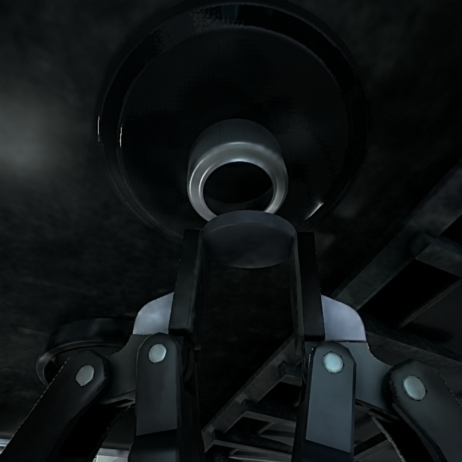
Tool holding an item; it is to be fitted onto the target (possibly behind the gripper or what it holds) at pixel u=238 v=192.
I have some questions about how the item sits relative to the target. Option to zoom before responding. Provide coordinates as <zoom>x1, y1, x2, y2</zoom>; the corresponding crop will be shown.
<zoom>150, 110, 360, 320</zoom>
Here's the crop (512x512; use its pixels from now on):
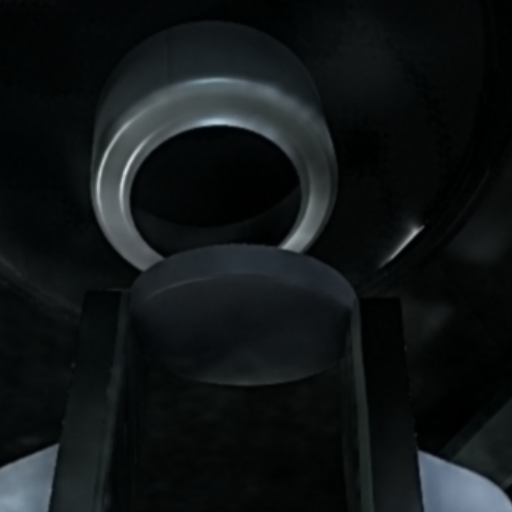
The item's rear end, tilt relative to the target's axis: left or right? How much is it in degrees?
left, 7°
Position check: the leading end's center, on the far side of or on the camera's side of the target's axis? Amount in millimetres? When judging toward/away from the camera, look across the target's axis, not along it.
far side, 1.9 mm
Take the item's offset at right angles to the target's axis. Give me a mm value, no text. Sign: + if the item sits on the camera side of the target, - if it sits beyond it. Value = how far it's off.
-1.9
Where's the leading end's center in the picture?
(241, 305)
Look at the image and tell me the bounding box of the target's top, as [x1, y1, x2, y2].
[123, 117, 306, 273]
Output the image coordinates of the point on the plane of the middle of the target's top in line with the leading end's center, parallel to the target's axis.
(228, 208)
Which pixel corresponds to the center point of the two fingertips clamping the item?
(242, 320)
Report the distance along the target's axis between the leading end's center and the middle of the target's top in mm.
27.0 mm
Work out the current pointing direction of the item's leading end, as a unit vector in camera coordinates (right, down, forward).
[0.05, -0.86, 0.52]
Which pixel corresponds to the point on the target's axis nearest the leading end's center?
(227, 297)
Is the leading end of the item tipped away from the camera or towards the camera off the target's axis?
towards
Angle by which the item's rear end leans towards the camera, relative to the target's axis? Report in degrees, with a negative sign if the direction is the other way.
-19
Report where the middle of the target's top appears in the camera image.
(216, 201)
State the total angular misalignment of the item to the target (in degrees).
20°
